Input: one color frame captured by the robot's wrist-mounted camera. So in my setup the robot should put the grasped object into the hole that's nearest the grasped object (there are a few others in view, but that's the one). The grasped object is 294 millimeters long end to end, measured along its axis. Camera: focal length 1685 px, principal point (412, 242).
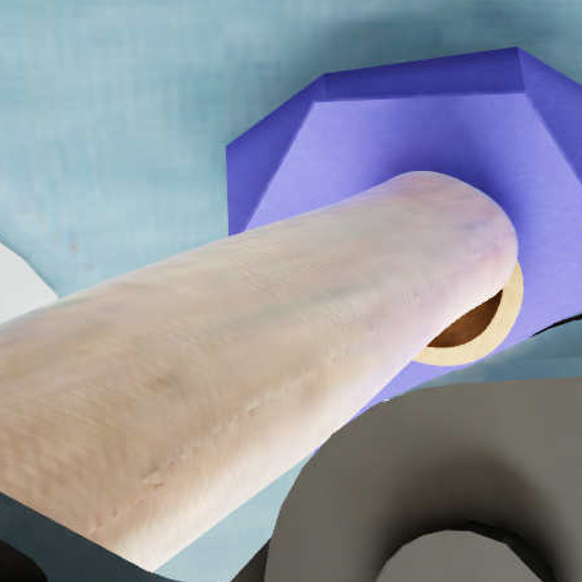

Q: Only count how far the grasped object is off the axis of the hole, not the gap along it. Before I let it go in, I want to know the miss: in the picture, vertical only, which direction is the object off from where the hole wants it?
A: Up
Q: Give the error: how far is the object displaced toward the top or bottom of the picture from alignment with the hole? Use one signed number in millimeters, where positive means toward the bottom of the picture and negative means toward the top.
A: -6.9 mm
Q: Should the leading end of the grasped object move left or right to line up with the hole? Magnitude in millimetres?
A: left, 3.7 mm
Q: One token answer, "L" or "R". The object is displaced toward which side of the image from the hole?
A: R
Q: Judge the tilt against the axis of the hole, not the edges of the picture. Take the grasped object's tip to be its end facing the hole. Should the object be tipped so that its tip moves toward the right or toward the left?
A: Its tip should move toward the left.
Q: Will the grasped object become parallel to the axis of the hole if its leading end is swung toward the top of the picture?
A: no
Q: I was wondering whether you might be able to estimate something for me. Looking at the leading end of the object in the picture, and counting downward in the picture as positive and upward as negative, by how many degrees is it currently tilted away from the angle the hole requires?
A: -12.7°
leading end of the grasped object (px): (442, 237)
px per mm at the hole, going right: 5.7
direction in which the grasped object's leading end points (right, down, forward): [0.21, -0.11, 0.97]
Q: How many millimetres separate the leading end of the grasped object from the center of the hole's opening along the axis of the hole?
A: Can't tell exactly from nearly end-on: roughly 0 to 11 mm. A side view would settle it.
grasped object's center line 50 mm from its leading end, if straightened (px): (413, 198)
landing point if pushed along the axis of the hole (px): (444, 238)
